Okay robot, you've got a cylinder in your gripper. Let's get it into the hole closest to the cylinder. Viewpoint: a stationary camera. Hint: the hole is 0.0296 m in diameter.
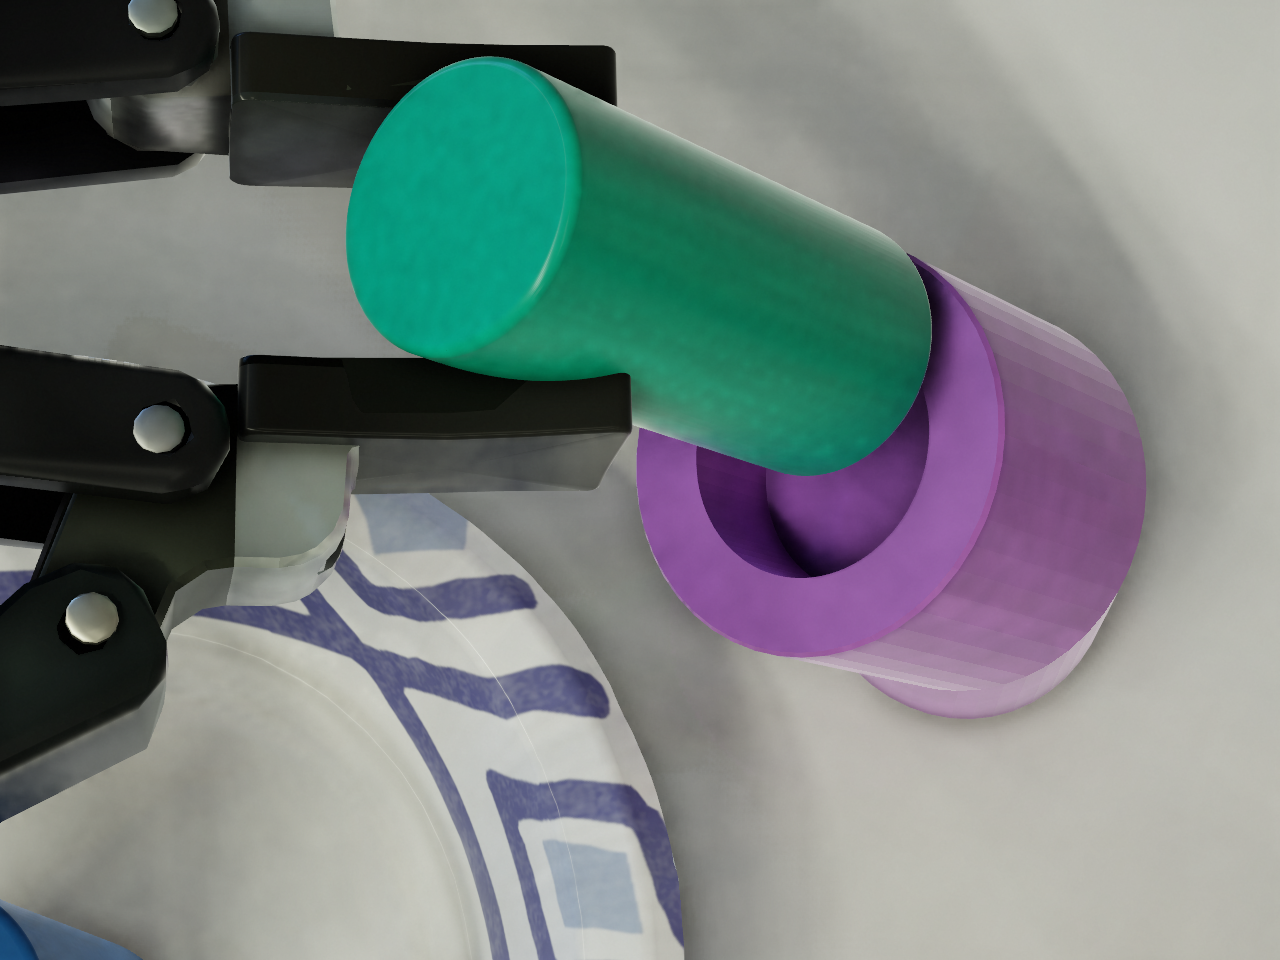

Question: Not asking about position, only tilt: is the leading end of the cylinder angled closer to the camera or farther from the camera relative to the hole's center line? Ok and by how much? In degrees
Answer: Closer, 4 degrees
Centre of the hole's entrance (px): [809, 444]
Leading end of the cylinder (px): [824, 349]
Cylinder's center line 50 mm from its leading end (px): [528, 233]
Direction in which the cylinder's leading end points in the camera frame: [0.61, 0.18, 0.77]
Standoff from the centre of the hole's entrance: 3.6 mm
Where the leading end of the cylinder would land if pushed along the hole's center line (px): [840, 356]
